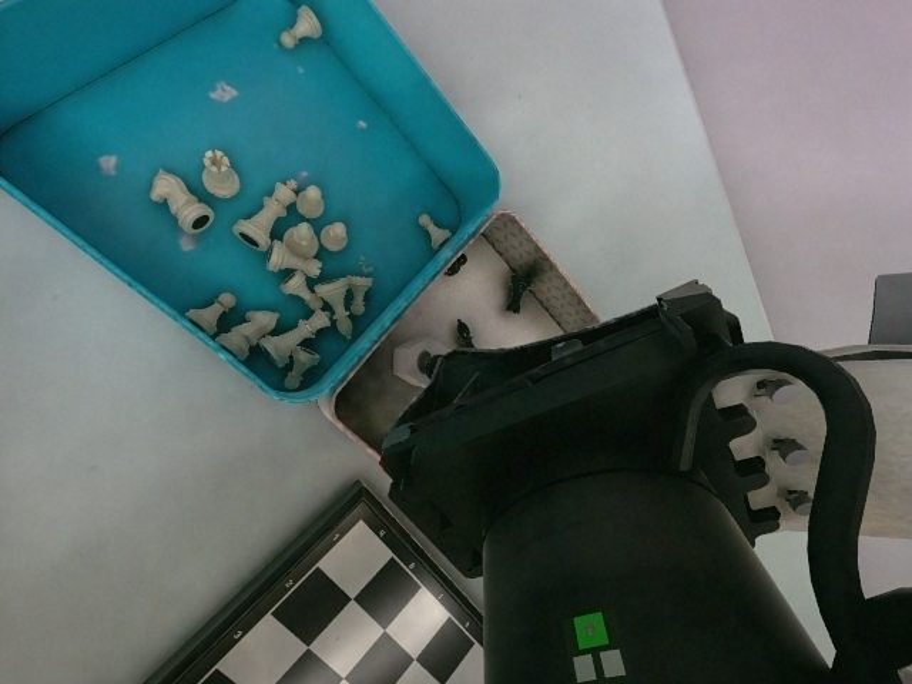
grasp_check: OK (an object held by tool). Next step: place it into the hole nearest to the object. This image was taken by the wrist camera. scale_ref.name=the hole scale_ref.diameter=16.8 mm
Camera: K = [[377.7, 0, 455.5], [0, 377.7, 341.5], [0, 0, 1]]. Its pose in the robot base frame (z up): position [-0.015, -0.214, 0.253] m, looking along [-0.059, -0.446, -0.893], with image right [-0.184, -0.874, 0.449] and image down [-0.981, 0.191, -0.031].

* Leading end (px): (437, 368)
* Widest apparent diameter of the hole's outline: 27 px
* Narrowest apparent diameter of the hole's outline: 25 px
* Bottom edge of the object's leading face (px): (436, 382)
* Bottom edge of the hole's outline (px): (428, 375)
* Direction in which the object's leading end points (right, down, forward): [-0.50, 0.04, 0.86]
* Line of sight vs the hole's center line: 23°
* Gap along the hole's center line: 22.8 mm
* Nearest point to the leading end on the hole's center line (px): (445, 362)
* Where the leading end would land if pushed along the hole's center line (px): (422, 367)
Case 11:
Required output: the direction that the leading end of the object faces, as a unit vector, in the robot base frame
[0.01, 0.06, -1.00]
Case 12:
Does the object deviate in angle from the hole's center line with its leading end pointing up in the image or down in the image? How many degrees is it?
Can't tell exactly from this view: somewhere between 12° up and 22° down. A closer look or another angle would help.
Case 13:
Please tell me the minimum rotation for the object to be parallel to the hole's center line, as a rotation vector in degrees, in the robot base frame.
[-3, 0, 0]
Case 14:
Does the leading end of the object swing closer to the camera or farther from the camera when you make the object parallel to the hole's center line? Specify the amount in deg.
Can't tell exactly from this view: somewhere between 19° closer and 15° farther. I'd look again from closer, or from another side.
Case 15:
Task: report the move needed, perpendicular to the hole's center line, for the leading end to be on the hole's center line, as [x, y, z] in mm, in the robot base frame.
[2.0, -5.4, 0.0]
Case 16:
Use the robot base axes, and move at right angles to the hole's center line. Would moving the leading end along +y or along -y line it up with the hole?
-y
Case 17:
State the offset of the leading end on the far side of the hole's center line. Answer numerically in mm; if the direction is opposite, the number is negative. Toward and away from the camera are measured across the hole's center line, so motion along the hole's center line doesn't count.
-4.6
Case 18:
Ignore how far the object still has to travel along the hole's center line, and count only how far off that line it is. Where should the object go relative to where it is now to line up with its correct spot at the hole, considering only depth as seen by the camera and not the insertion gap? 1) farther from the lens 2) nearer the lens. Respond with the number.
1
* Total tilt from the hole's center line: 4°
